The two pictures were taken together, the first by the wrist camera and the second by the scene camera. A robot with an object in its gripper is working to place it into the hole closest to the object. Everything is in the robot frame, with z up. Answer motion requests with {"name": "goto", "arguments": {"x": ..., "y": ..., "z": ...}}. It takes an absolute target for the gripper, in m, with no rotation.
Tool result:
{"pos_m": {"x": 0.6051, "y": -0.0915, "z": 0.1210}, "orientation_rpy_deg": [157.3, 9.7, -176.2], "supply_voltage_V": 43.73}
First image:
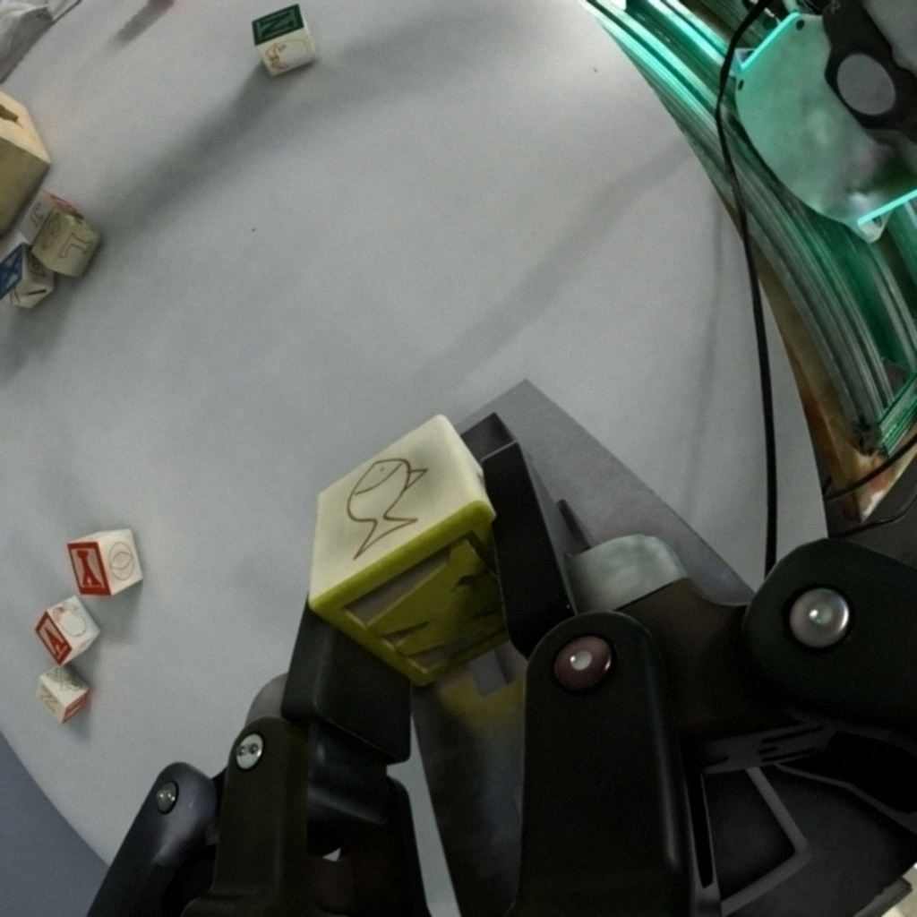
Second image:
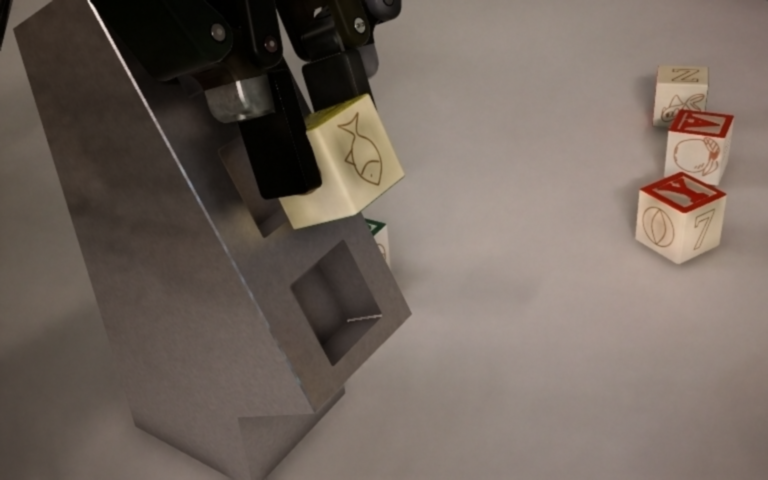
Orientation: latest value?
[157.3, 9.7, -176.2]
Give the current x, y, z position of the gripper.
{"x": 0.6051, "y": -0.0915, "z": 0.1210}
